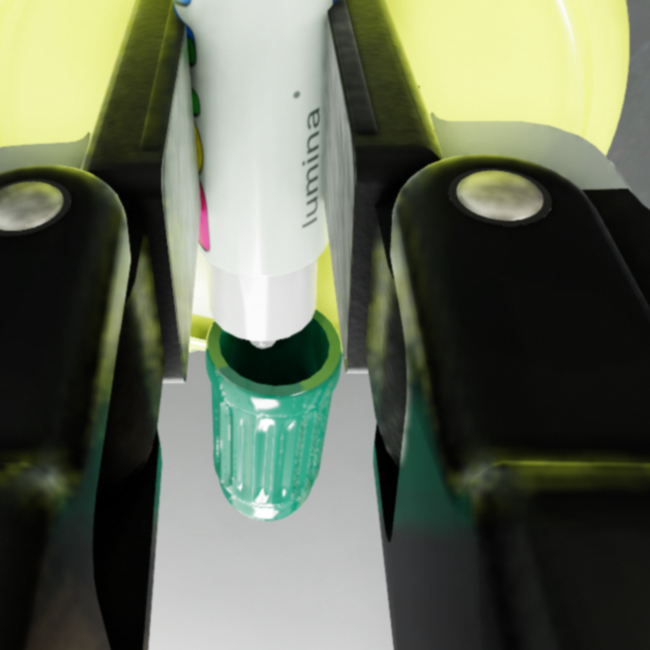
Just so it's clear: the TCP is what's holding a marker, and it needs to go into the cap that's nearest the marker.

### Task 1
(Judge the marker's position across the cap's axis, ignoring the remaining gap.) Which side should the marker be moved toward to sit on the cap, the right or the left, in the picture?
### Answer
right

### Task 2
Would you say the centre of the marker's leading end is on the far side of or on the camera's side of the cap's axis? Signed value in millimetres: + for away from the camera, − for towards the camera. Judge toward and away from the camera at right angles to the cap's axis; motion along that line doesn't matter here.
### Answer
-2
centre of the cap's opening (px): (274, 342)
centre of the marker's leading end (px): (263, 343)
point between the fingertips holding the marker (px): (258, 70)
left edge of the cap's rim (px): (219, 338)
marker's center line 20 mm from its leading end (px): (259, 225)
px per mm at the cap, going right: 7.4
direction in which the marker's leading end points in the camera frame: [0.05, 0.82, 0.57]
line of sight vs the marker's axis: 43 degrees
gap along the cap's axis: 1 mm
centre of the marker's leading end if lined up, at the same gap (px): (274, 335)
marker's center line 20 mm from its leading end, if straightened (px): (269, 226)
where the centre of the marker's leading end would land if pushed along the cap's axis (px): (262, 351)
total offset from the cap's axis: 2 mm
